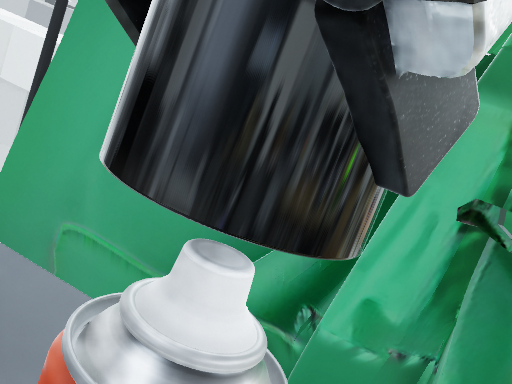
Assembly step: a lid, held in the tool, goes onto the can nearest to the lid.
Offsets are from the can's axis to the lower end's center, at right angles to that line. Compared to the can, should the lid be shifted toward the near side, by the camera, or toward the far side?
Toward the far side, 2 mm.
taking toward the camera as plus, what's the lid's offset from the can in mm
+2 mm
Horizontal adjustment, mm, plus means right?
2 mm
